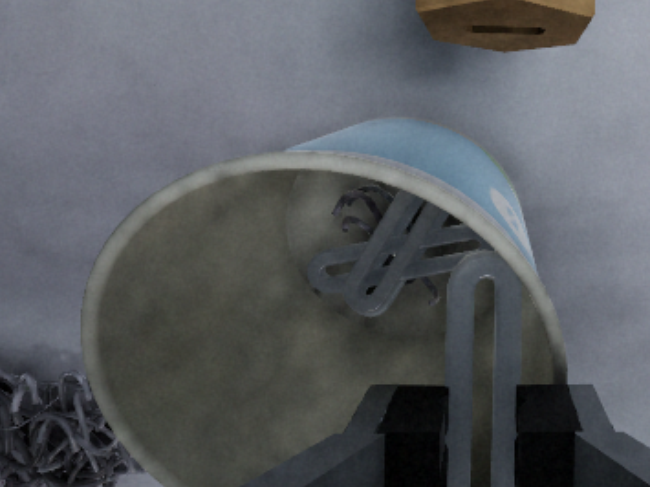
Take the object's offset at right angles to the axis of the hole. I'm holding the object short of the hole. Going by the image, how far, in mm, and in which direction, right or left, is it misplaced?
2.6 mm, left
